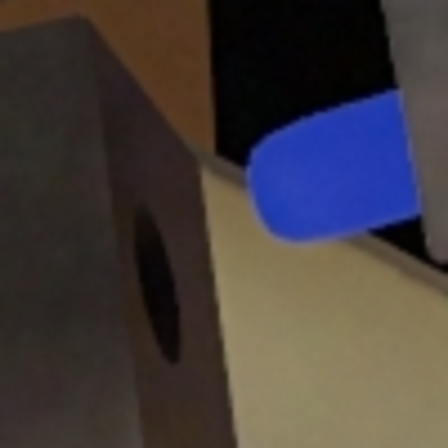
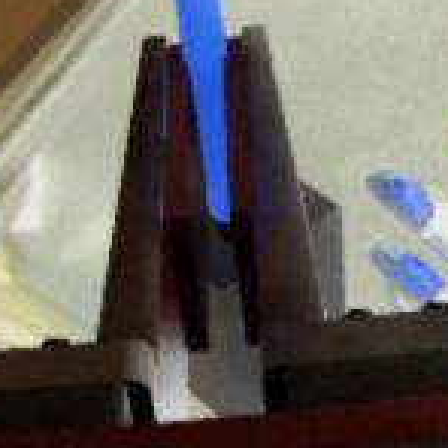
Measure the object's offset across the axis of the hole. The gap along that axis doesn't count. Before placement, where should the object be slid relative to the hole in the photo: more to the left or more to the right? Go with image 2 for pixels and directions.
It should be slid more to the right.
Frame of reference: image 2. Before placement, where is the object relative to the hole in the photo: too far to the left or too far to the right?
It's too far to the left.
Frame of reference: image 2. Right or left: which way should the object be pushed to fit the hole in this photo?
It should be pushed to the right.
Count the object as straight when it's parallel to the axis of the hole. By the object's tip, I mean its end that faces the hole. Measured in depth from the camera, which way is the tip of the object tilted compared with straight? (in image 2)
Away from the camera
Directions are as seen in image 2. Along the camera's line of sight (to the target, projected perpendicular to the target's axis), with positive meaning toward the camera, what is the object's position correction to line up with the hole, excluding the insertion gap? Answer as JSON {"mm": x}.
{"mm": -3}
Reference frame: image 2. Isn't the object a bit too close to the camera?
Yes
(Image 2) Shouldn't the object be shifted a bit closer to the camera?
No
